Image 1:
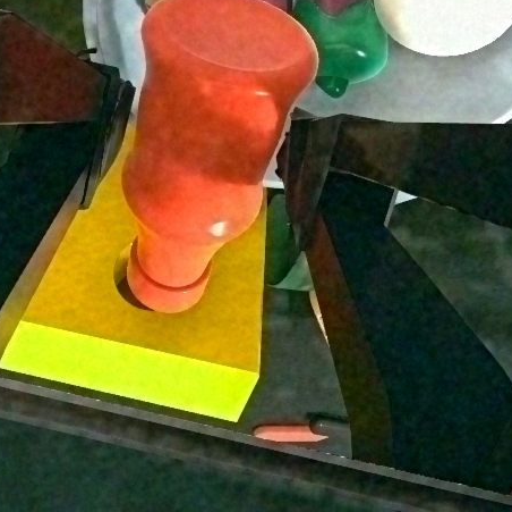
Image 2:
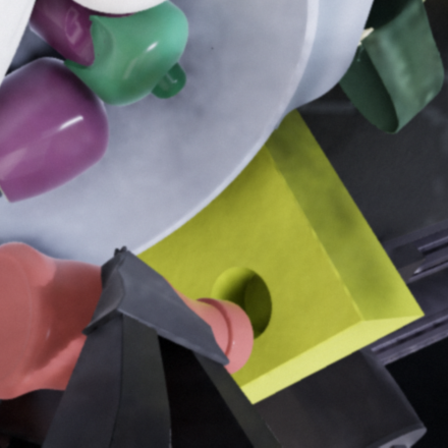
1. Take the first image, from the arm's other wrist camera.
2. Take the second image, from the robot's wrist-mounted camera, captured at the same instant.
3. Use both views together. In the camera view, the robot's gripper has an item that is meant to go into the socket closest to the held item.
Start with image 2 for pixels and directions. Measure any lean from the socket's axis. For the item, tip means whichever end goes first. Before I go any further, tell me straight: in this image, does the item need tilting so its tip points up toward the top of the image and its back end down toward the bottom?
Yes
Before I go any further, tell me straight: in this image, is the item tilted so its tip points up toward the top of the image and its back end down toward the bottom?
No
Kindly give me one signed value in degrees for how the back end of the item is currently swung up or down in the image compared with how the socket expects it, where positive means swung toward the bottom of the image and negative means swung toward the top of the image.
-7°
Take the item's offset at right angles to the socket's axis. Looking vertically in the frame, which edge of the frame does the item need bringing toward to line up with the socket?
The top edge
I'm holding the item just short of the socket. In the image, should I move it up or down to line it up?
up
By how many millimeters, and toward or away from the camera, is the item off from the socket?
9 mm toward the camera.
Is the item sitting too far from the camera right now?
No
